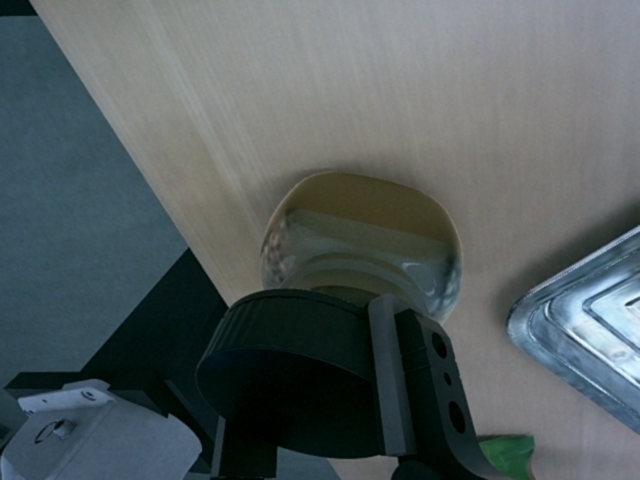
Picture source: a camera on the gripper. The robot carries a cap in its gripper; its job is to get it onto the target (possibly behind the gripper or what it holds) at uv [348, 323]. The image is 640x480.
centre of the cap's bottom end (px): [311, 354]
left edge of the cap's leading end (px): [222, 332]
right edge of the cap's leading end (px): [406, 378]
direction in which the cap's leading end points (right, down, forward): [0.21, -0.62, 0.76]
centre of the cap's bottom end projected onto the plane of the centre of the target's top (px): [323, 307]
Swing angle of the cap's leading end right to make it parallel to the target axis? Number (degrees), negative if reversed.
-1
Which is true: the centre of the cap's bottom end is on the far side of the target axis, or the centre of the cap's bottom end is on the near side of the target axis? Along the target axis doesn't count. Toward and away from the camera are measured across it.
near side
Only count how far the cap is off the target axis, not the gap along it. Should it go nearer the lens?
No
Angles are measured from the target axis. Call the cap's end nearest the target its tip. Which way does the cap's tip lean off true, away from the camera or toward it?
Toward
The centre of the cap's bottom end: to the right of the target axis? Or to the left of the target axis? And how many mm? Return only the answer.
left, 10.9 mm
